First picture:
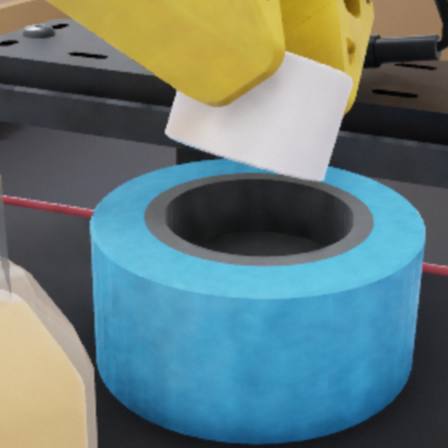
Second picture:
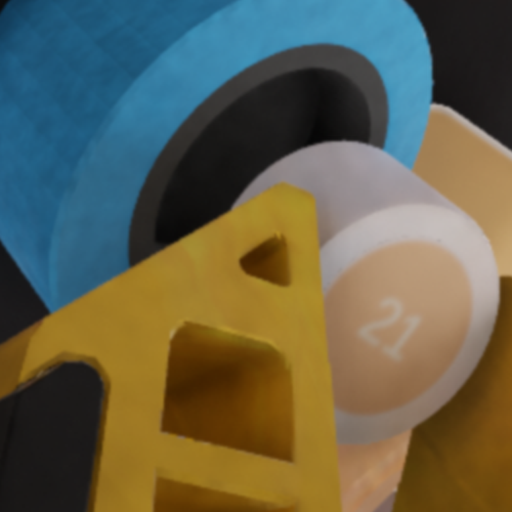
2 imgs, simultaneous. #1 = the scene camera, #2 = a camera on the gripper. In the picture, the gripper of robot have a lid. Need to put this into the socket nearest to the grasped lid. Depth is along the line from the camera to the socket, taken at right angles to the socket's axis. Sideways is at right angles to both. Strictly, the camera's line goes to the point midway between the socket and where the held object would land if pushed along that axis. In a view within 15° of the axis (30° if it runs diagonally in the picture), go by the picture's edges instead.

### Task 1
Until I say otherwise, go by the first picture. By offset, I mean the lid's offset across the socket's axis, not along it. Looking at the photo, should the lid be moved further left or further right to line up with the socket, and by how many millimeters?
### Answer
Further right, 3 mm
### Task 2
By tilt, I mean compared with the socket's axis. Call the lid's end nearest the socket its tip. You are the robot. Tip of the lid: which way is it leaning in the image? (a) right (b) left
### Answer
b
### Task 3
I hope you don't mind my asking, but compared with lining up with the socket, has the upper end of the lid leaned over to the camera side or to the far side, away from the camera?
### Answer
Far side
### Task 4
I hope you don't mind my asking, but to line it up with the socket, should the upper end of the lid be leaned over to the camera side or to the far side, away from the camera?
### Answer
Camera side
